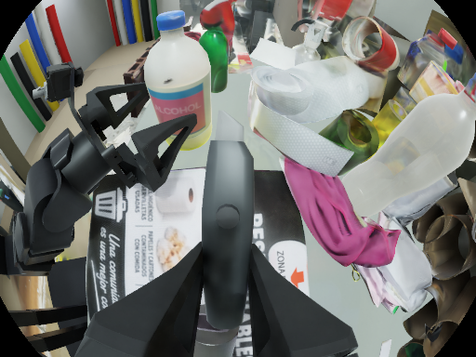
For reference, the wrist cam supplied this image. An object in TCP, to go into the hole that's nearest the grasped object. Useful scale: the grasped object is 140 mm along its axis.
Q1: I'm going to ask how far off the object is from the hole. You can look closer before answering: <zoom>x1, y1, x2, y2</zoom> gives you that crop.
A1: <zoom>120, 177, 300, 357</zoom>
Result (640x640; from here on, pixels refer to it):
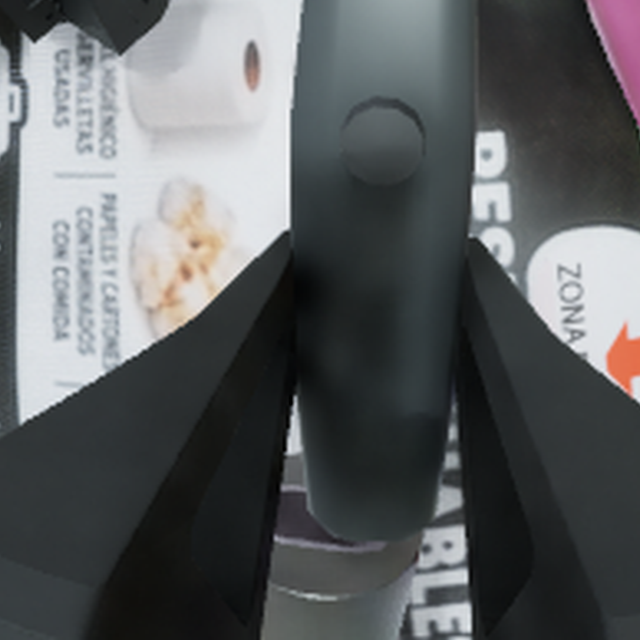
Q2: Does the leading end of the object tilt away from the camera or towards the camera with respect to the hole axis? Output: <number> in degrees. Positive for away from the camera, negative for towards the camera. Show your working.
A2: If it were straight, the object would be seen about 39° from end-on
It's seen about 39° from end-on
Its back end leans 39 - 39 = 0°
Final answer: 0
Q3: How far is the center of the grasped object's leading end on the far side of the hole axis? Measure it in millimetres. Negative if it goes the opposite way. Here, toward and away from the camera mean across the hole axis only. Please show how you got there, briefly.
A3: Leading end at (372, 524), hole at (322, 518)
Gap along the axis ≈ 13.1 mm
Pushed straight in, it lands at (366, 558)
Its miss has a component of 33.7 px towards the camera
Scale that way ≈ 3.24 px/mm
Offset = 33.7 / 3.24 = 10.4 mm
Final answer: -10.4
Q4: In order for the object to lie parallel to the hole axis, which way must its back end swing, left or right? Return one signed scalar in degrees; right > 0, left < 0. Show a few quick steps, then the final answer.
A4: Leading end at (372, 524)
50 mm back along its center line: (377, 340)
If it were straight, that would be at (402, 343)
The difference has a component of 24.5 px left
At about 6.06 px/mm, that's 24.5 / 6.06 = 4.0 mm
Its back end leans asin(4.0 / 50) = 5° that way, so its leading end points right
Final answer: 5
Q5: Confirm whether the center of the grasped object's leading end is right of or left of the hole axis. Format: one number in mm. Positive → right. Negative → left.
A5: 10.7
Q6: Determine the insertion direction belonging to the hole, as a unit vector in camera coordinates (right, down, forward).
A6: [-0.13, 0.99, 0.10]
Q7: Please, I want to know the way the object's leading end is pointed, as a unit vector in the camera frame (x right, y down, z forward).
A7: [-0.05, 0.99, 0.09]
